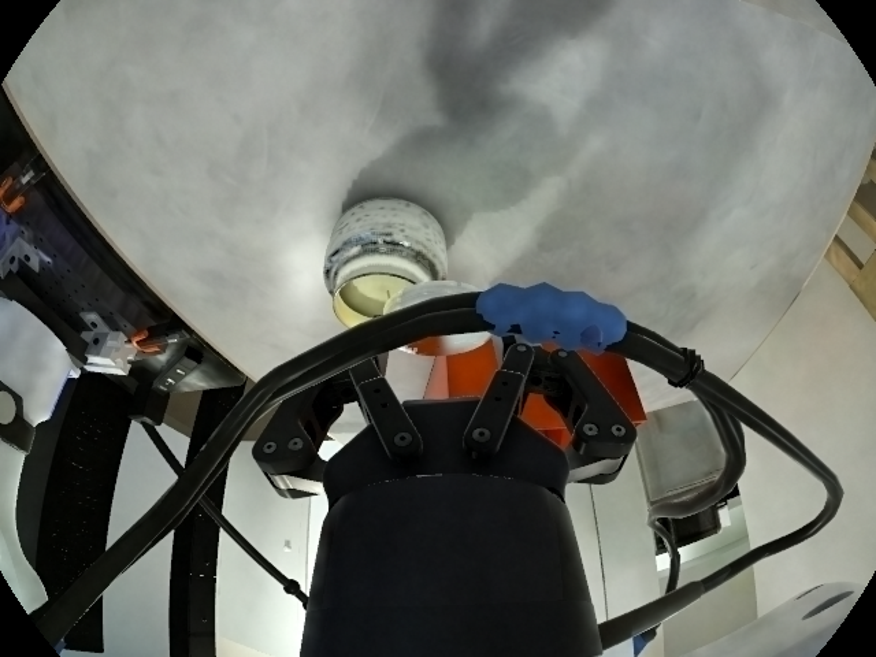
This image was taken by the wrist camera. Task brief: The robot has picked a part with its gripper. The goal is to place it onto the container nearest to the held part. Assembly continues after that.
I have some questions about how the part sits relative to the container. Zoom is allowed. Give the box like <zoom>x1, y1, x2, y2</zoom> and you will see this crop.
<zoom>180, 120, 500, 440</zoom>
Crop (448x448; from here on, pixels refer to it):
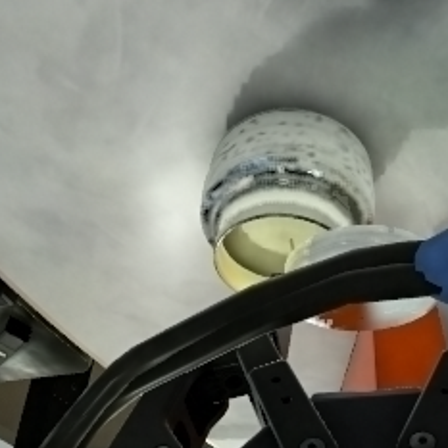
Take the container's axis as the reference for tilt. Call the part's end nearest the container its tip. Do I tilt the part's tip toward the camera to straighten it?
No.
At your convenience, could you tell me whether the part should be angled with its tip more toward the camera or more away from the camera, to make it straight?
Away
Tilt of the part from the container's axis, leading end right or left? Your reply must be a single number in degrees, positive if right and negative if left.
-1
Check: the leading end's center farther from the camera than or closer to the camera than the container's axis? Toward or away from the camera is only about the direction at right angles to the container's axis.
Closer
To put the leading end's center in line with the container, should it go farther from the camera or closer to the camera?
Farther
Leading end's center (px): [362, 270]
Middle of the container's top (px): [282, 265]
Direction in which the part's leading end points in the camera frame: [-0.04, -0.87, 0.49]
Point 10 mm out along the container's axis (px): [281, 284]
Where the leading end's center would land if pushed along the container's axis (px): [362, 262]
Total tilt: 8°
